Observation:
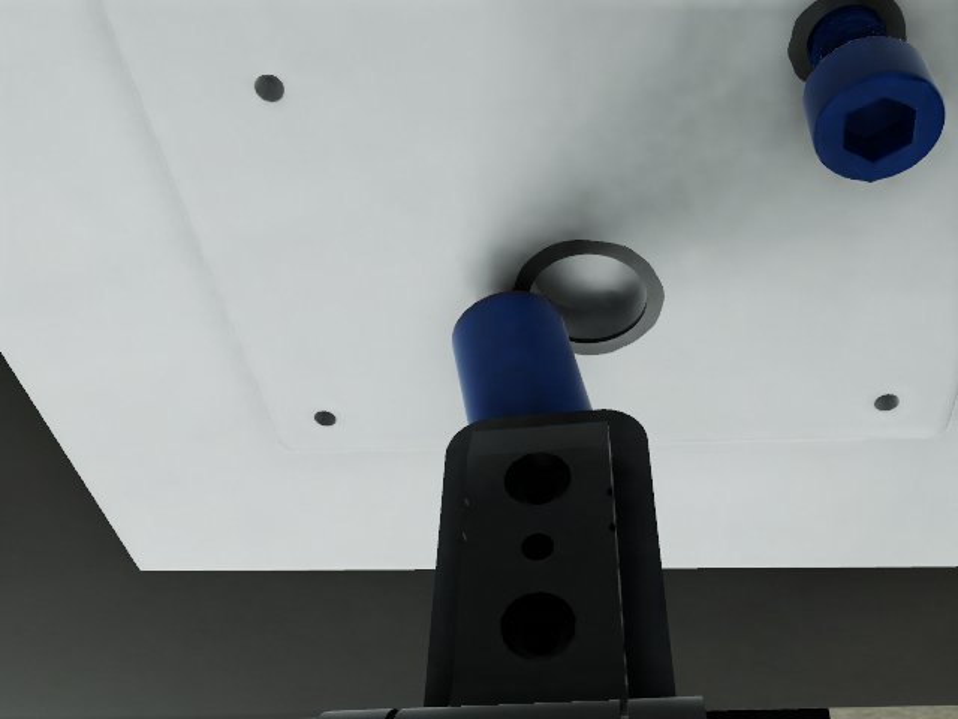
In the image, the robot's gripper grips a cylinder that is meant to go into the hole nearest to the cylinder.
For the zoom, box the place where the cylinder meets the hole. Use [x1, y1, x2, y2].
[320, 30, 730, 440]
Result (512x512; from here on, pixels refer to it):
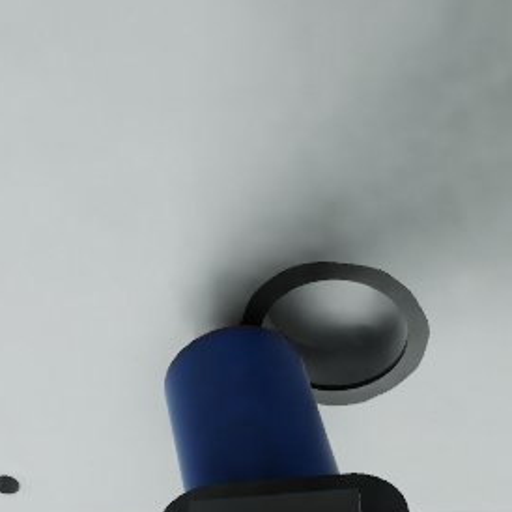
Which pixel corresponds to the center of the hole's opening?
x=333, y=337
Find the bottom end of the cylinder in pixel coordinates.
x=233, y=378
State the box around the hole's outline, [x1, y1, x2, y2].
[260, 279, 407, 391]
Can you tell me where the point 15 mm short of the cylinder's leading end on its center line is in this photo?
x=257, y=469
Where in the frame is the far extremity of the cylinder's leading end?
x=233, y=430
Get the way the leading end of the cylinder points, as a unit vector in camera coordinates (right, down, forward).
[-0.15, -0.66, 0.73]
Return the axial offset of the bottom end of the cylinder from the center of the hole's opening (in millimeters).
5.7 mm
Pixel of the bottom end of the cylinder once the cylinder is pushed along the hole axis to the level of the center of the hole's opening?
x=236, y=345
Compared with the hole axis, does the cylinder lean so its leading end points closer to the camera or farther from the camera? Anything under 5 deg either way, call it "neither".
neither
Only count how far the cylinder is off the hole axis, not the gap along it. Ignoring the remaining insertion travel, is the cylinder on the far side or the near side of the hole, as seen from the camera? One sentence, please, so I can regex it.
It is on the far side.
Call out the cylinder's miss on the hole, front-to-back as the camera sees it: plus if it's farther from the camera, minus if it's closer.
+1.9 mm
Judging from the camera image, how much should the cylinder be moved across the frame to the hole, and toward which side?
11.4 mm toward the right
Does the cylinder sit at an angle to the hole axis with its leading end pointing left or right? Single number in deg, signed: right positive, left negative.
-13
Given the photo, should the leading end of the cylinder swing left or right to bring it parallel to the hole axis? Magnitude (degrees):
right, 13 deg
